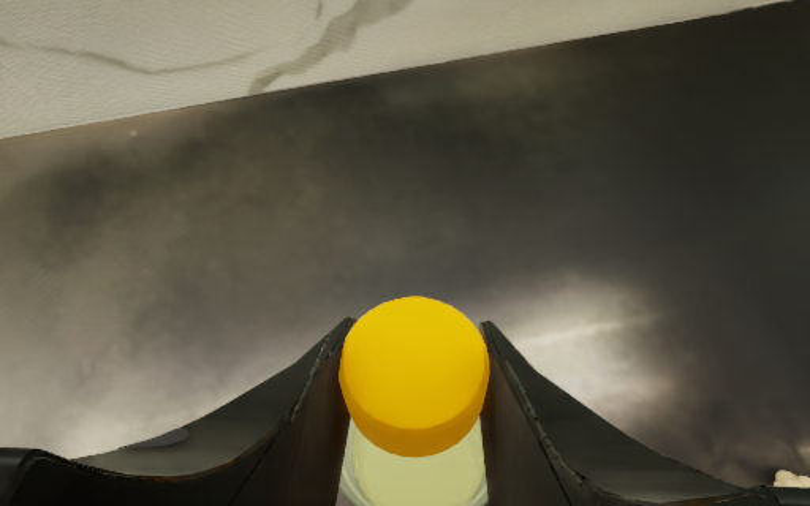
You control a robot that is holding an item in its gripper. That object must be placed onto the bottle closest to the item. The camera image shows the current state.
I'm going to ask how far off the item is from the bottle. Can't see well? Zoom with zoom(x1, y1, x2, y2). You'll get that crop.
zoom(190, 116, 580, 506)
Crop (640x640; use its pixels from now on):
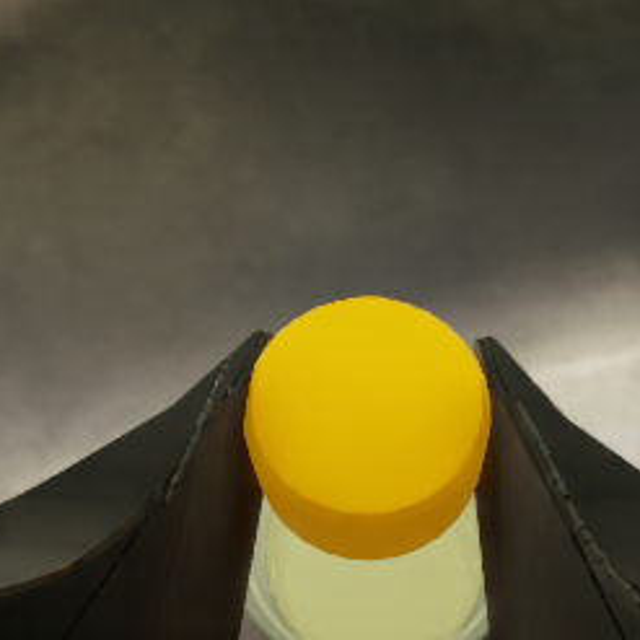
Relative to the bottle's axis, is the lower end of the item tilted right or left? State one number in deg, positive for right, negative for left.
1
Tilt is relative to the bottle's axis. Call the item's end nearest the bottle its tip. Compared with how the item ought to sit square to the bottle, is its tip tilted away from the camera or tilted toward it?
Toward it
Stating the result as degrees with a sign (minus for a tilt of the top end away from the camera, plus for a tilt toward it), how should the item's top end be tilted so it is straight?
+6°
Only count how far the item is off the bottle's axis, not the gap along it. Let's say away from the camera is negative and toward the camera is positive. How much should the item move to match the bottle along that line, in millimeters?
-17 mm
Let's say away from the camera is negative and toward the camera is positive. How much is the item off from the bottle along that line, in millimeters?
+17 mm
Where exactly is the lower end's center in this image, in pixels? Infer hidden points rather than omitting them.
[368, 444]
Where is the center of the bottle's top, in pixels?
[369, 368]
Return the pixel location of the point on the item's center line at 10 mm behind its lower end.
[366, 416]
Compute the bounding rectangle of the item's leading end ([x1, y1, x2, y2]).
[254, 343, 481, 561]
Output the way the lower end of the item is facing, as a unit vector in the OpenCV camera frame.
[0.03, 0.58, 0.82]
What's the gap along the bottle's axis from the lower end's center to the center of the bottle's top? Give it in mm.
14 mm
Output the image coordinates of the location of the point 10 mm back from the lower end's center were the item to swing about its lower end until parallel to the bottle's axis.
[367, 424]
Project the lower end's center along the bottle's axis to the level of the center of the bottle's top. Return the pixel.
[368, 468]
